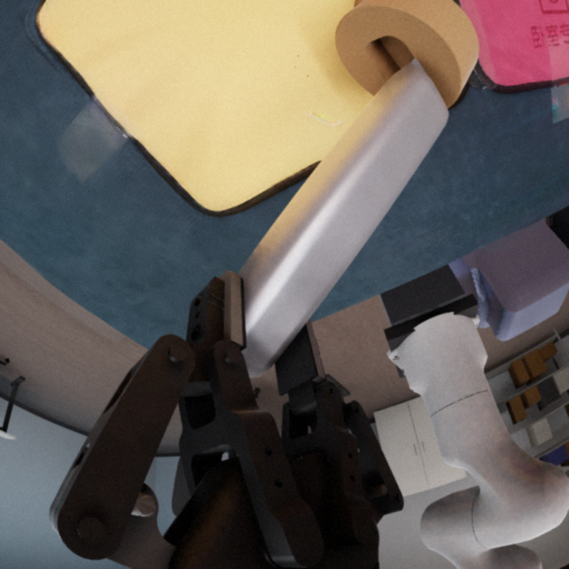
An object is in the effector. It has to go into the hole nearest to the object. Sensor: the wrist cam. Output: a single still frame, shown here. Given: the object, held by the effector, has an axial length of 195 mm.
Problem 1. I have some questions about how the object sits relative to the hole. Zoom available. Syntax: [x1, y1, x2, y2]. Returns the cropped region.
[259, 0, 569, 310]
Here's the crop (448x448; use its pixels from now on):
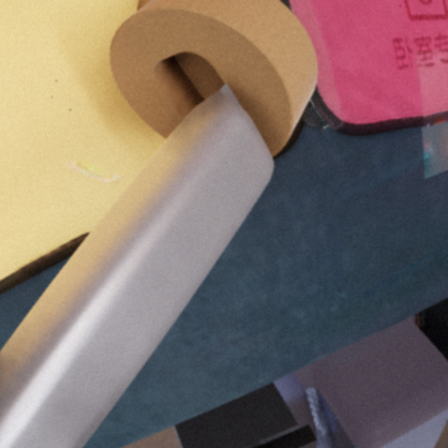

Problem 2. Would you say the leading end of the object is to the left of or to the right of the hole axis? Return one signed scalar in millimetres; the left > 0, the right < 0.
-22.7

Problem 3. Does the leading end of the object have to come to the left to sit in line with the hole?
Yes

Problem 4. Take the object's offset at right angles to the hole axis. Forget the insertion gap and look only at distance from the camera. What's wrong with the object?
Too close to the camera.

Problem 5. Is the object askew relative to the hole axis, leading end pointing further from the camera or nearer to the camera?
Nearer

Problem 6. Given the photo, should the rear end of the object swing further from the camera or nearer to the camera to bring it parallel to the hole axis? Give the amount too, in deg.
Nearer, 3°

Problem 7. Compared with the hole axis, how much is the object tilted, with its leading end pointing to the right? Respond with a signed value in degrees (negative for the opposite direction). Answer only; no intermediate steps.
2

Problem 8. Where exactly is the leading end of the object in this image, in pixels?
(249, 119)

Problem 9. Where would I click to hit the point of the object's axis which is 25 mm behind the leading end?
(222, 156)

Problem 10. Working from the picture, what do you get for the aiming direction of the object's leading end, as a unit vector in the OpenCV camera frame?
[0.59, -0.80, -0.10]

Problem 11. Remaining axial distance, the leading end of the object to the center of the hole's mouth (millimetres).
3.3 mm

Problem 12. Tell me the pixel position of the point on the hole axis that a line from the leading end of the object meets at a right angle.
(193, 97)

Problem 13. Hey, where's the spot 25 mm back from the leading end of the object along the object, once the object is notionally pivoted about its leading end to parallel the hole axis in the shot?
(225, 156)

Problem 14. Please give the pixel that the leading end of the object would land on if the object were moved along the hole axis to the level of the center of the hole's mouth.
(252, 115)
